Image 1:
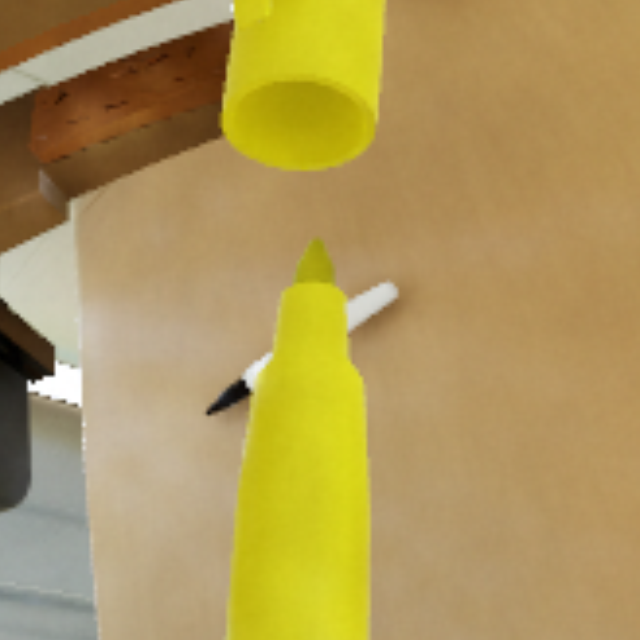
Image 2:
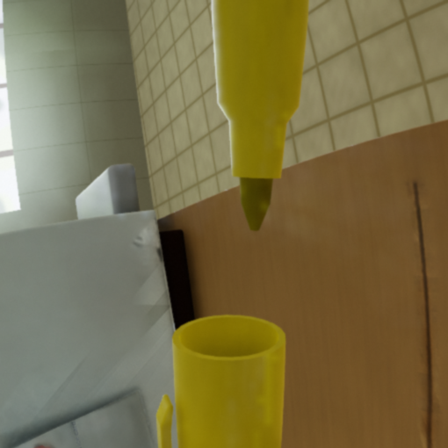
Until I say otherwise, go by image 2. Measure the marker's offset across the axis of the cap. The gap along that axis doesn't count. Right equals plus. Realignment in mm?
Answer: -2.9 mm

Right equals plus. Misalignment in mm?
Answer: 2.9 mm

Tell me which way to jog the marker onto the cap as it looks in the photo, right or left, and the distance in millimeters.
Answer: Left, 2.9 millimeters

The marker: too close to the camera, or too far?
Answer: Too far

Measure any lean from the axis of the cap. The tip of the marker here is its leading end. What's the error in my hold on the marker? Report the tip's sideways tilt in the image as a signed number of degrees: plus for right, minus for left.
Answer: -2°
